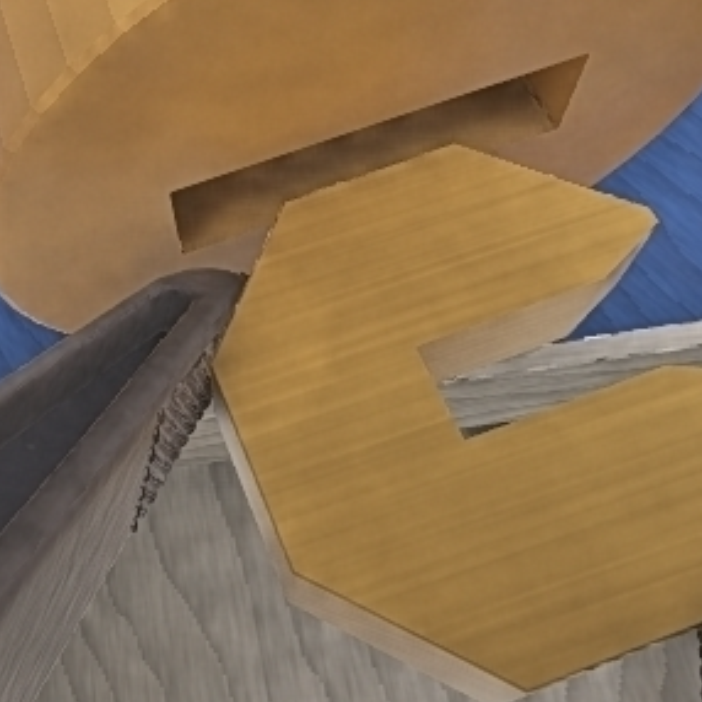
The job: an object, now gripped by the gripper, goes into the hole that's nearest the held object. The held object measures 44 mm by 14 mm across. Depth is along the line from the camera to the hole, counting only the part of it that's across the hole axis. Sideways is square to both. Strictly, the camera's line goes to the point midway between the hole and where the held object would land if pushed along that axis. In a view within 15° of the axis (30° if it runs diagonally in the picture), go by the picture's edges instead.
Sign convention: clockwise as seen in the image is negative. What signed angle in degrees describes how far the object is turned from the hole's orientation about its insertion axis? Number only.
-2

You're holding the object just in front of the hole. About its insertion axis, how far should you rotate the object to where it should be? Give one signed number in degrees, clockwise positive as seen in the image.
-2°

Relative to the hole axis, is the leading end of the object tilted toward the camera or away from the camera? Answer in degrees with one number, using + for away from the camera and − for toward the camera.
0

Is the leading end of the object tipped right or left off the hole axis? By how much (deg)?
Left, 2 degrees
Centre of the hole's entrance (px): (375, 158)
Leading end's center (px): (363, 204)
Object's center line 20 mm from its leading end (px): (460, 381)
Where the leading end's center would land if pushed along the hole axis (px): (345, 170)
